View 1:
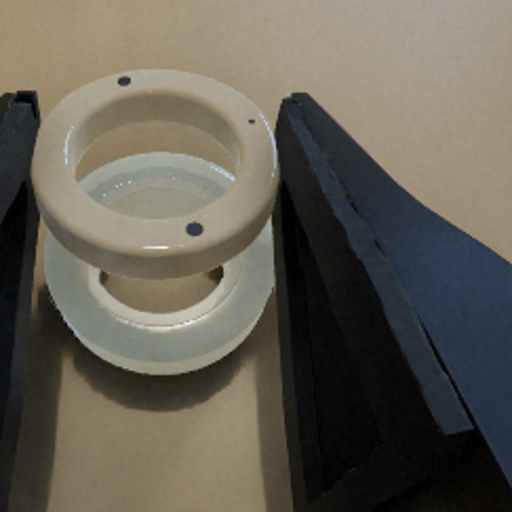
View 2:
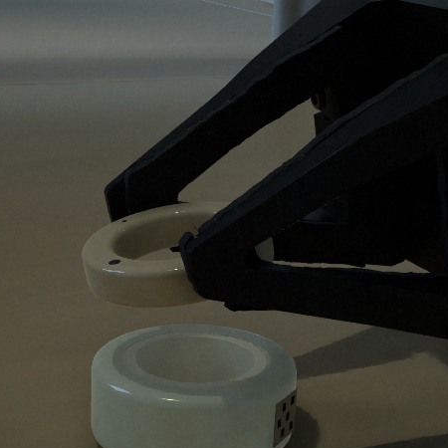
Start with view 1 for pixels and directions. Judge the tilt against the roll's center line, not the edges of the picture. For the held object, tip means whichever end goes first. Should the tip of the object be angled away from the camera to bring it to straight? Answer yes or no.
yes
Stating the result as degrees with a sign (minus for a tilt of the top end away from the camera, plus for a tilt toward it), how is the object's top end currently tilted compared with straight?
-11.8°
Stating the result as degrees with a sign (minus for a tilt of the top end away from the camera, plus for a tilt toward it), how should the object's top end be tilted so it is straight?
+11.8°
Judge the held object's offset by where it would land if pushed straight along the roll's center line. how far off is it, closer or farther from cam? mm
farther, 3.9 mm
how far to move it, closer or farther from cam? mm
closer, 3.9 mm
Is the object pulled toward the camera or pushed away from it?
pushed
